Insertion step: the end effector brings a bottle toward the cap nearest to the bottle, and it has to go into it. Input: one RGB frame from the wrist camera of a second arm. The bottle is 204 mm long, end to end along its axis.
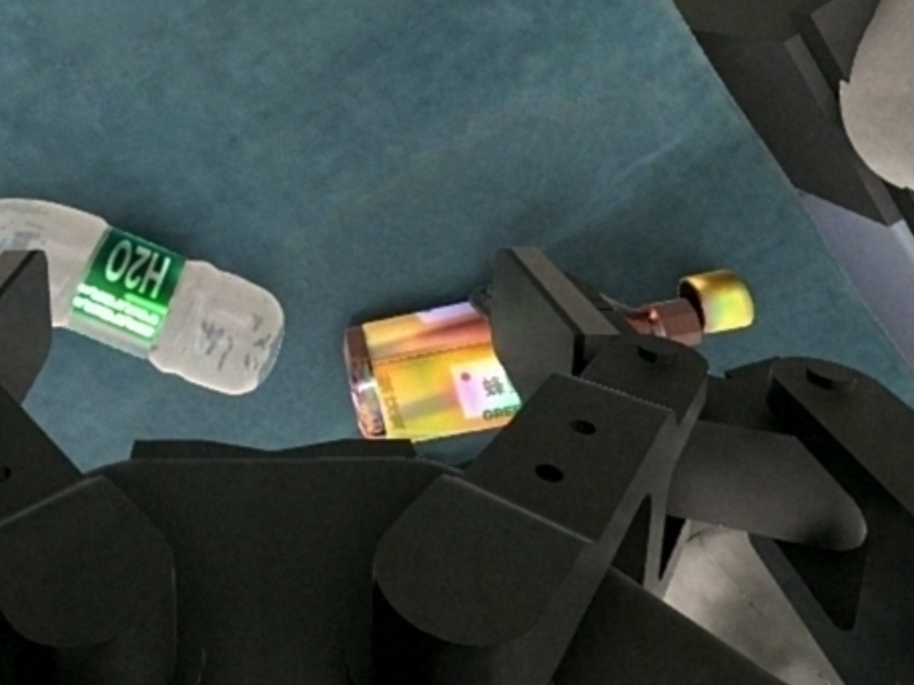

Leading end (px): (689, 320)
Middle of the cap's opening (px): (691, 305)
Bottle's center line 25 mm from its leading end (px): (647, 328)
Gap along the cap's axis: 3.5 mm
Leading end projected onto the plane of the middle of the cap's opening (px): (695, 319)
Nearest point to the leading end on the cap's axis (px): (685, 306)
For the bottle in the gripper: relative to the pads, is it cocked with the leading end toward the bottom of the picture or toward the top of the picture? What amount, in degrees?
0 degrees
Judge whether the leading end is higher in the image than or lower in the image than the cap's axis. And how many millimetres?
8.0 mm lower
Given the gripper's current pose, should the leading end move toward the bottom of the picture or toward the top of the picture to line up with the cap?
Up
